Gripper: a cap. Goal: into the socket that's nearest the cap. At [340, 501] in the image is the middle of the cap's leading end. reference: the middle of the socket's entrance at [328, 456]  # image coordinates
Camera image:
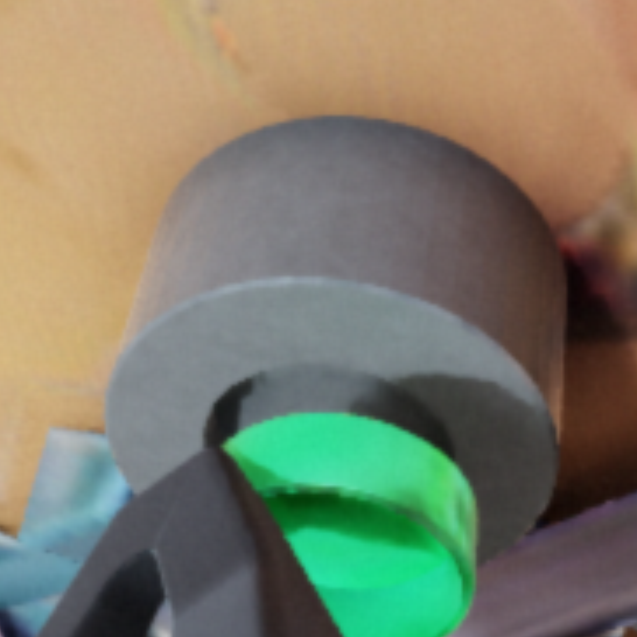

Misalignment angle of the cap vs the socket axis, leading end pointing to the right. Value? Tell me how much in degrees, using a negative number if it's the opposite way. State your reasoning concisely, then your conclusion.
Leading end at [340, 501]
10 mm back along its center line: [328, 575]
If it were straight, that would be at [328, 575]
The difference has a component of 0.2 px to the right
At about 9.73 px/mm, that's 0.2 / 9.73 = 0.0 mm
Its rear end leans asin(0.0 / 10) = 0° that way
=> 0

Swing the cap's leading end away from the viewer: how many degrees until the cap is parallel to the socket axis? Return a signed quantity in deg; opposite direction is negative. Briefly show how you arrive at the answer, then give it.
If it were straight, the cap would be seen about 50° from end-on
It's seen about 50° from end-on
Its rear end leans 50 - 50 = 0°
=> 0

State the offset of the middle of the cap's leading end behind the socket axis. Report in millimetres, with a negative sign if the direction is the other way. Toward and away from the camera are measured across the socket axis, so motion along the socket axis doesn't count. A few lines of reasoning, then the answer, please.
Leading end at [340, 501], socket at [328, 456]
Gap along the axis ≈ 20.0 mm
Pushed straight in, it lands at [361, 370]
Its miss has a component of 90.3 px toward the viewer
Scale that way ≈ 5.78 px/mm
Offset = 90.3 / 5.78 = 15.6 mm
=> -15.6

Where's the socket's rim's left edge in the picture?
[203, 434]

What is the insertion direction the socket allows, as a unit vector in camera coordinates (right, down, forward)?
[0.12, -0.78, 0.61]

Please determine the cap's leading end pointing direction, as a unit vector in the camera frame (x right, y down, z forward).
[0.12, -0.78, 0.61]

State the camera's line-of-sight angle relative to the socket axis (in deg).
48°

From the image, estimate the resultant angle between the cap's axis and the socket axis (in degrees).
0°
